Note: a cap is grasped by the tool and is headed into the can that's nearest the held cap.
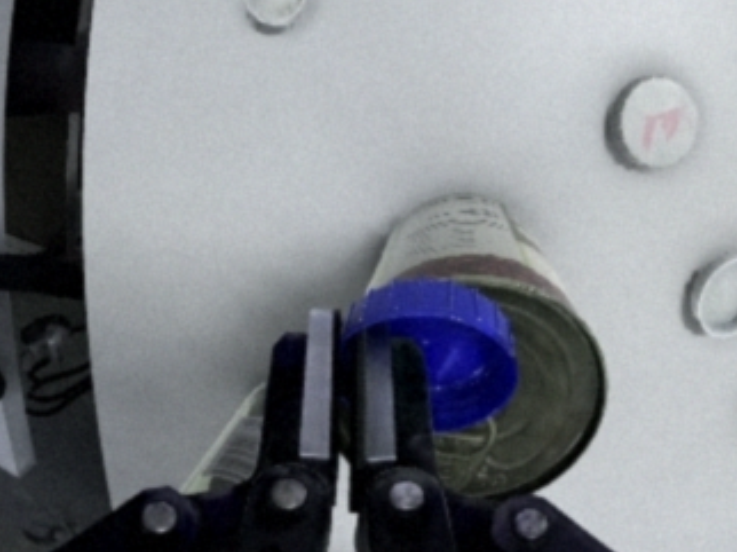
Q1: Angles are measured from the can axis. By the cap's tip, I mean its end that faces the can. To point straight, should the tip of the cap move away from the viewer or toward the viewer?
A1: away

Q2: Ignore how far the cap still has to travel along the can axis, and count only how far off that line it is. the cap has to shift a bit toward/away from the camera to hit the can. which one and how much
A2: away, 25.2 mm

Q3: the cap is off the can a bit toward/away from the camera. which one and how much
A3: toward, 25.2 mm

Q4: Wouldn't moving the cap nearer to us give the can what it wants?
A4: No

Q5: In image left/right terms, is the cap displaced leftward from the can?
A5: Yes
